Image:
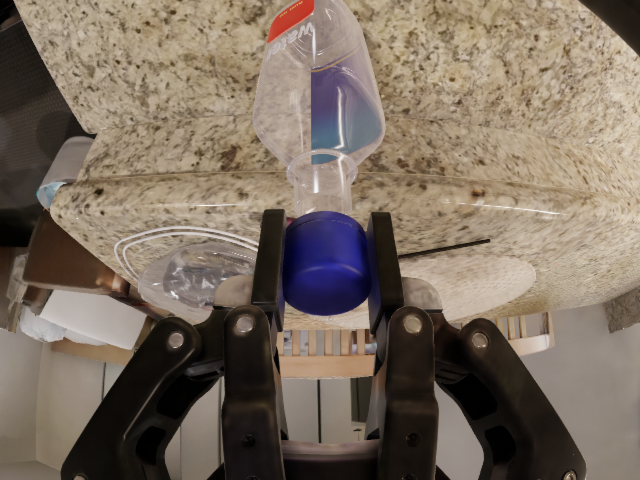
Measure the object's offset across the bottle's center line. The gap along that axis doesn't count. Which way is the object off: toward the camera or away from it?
Toward the camera, 11.5 mm.

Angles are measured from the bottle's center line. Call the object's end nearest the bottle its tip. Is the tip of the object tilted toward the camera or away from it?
away

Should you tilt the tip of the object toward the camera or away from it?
toward
